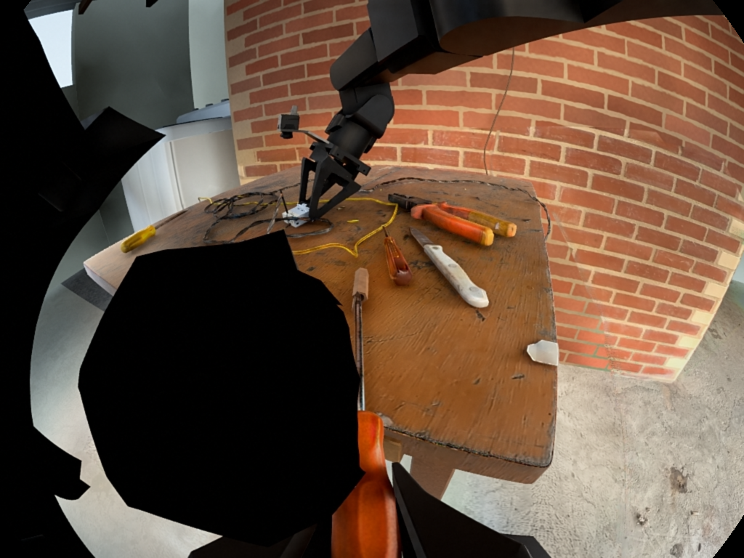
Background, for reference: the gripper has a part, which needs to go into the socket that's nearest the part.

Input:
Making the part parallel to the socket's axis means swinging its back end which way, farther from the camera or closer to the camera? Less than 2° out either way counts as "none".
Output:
none
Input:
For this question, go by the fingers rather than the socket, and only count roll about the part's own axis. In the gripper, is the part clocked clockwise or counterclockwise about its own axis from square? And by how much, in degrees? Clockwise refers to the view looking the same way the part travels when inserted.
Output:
Unclear from this view: somewhere between 61° clockwise and 22° clockwise. A closer look or another angle would help.
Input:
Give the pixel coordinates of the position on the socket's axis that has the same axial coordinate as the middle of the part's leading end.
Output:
(359,300)
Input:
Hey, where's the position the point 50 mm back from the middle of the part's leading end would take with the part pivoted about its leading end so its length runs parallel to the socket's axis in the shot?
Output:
(352,337)
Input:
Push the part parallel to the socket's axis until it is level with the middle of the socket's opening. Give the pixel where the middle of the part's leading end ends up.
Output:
(357,289)
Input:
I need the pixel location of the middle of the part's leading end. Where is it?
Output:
(357,291)
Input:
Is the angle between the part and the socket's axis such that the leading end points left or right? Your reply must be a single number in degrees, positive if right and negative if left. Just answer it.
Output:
-4
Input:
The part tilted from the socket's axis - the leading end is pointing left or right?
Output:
Left
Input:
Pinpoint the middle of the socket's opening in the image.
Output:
(360,297)
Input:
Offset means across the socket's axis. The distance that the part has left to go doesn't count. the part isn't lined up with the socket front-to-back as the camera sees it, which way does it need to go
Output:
back, away from the camera
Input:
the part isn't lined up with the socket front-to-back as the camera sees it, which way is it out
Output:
forward, toward the camera
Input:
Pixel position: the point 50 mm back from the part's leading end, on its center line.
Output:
(358,338)
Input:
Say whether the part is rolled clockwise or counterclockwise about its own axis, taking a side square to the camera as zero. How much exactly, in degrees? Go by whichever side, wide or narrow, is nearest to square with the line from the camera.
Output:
Can't tell exactly from this view: somewhere between 61° clockwise and 22° clockwise. A closer look or another angle would help.
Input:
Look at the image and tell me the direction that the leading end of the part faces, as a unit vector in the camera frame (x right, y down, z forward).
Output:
[-0.05, -0.53, 0.84]
